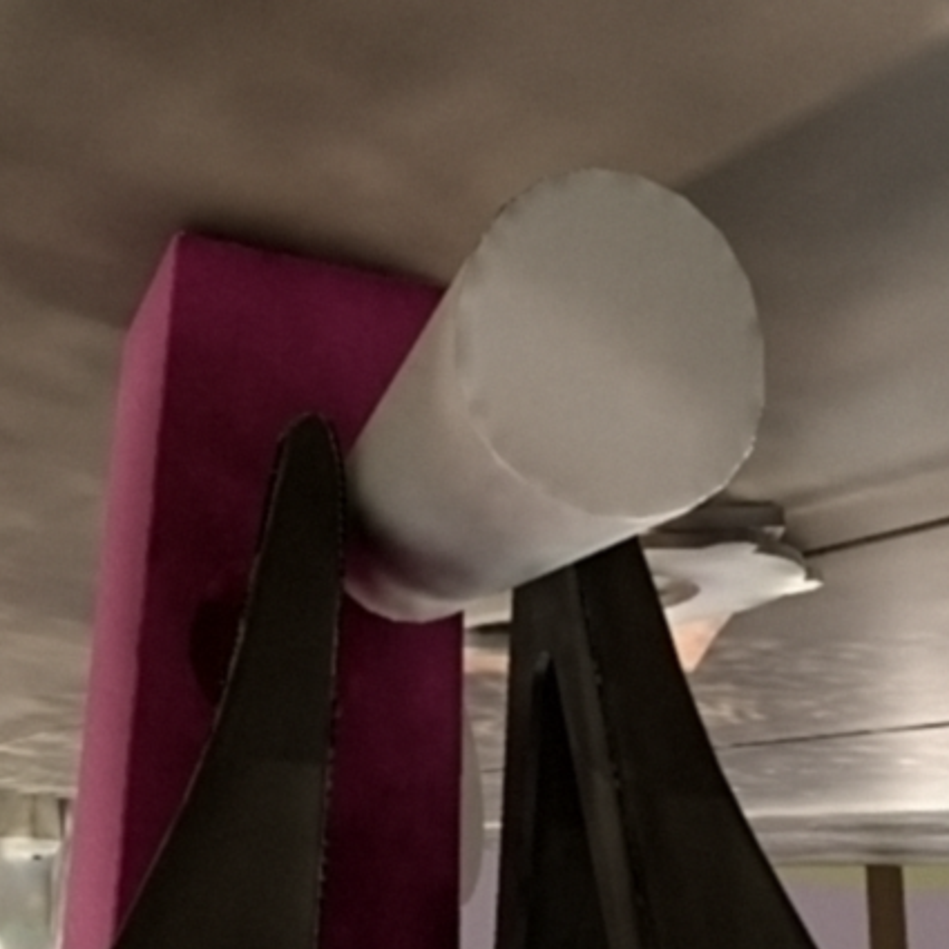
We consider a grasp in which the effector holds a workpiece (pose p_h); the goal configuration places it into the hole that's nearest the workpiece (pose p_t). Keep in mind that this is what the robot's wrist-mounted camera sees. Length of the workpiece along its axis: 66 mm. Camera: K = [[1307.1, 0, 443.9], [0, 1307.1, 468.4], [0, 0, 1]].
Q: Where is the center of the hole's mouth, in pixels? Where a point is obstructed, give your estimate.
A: (281, 641)
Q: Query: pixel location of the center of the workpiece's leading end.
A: (409, 528)
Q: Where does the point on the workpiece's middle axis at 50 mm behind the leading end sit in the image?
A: (557, 410)
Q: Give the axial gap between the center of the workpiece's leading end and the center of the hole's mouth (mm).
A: 17.7 mm
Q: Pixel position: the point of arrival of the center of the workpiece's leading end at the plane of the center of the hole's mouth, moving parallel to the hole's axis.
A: (352, 567)
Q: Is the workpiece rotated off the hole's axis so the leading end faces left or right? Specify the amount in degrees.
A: Right, 10°
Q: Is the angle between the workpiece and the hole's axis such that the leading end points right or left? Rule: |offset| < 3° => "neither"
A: Right
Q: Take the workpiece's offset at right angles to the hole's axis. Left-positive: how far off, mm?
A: -8.2 mm
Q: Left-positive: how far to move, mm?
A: 8.2 mm
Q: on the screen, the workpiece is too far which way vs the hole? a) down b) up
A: b
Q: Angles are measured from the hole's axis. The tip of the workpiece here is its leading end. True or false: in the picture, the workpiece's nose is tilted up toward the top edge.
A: True
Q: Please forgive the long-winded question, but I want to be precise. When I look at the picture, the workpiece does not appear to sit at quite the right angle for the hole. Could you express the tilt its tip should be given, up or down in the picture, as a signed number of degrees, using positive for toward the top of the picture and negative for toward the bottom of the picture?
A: -6°
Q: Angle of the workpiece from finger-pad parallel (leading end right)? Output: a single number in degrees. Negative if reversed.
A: -1
